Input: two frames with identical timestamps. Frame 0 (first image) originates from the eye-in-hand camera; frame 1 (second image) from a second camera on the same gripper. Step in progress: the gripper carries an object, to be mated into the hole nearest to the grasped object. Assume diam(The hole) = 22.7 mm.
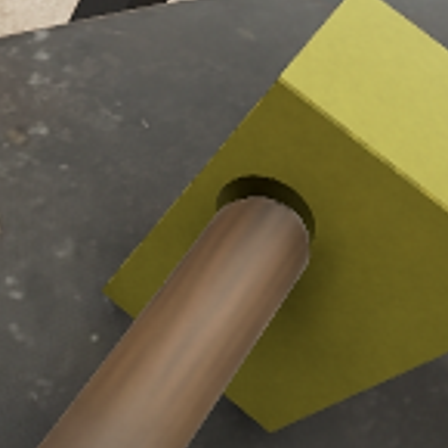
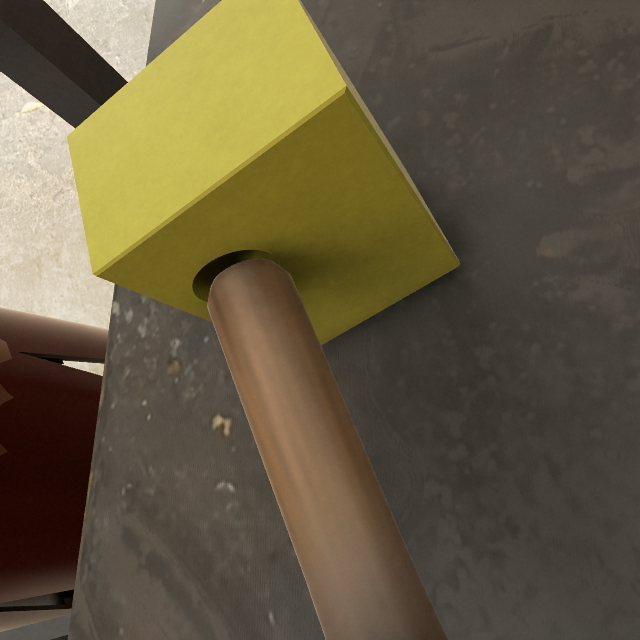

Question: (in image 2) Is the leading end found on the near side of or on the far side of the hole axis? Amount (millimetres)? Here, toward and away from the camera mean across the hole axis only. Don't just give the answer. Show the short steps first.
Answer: Image 2: leading end at [244, 277], hole at [237, 278]
Image 1: leading end at [269, 227], hole at [263, 219]
Let g be the gap along the axis, d the offset away from image 2's camera, and s the offset to the right in image 2
s ≈ 1.7 mm
In image 2 it looks 0.3 mm out along the axis: 0.84 g + 0.54 d = 0.3
In image 1 it looks 2.2 mm across the axis (right is positive): -0.58 d + 0.81 s = 2.2
Solving: g = 1.3 mm, d = -1.4 mm
Answer: near side, 1.4 mm
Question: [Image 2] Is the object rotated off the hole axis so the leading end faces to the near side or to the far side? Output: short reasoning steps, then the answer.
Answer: If it were straight, the object would be seen about 57° from end-on
It's seen about 61° from end-on
Its tail end leans 61 - 57 = 4° to the far side, so its leading end points to the near side
Answer: near side
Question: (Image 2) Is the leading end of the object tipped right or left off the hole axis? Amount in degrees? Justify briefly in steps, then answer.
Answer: Leading end at [244, 277]
50 mm back along its center line: [319, 469]
If it were straight, that would be at [310, 470]
The difference has a component of 8.2 px right
At about 4.77 px/mm, that's 8.2 / 4.77 = 1.7 mm
Its tail end leans asin(1.7 / 50) = 2° that way, so its leading end points left
Answer: left, 2°
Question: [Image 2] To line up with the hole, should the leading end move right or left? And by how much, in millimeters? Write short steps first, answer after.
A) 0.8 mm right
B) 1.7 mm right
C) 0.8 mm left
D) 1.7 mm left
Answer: Leading end at [244, 277], hole at [237, 278]
Gap along the axis ≈ 1.2 mm
Pushed straight in, it lands at [243, 273]
Its miss has a component of 6.9 px right
Scale that way ≈ 4.0 px/mm
Offset = 6.9 / 4.0 = 1.7 mm
Answer: D
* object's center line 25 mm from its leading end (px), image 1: [215, 303]
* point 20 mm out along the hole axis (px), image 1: [223, 274]
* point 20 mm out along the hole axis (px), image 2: [260, 346]
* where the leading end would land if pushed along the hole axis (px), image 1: [271, 224]
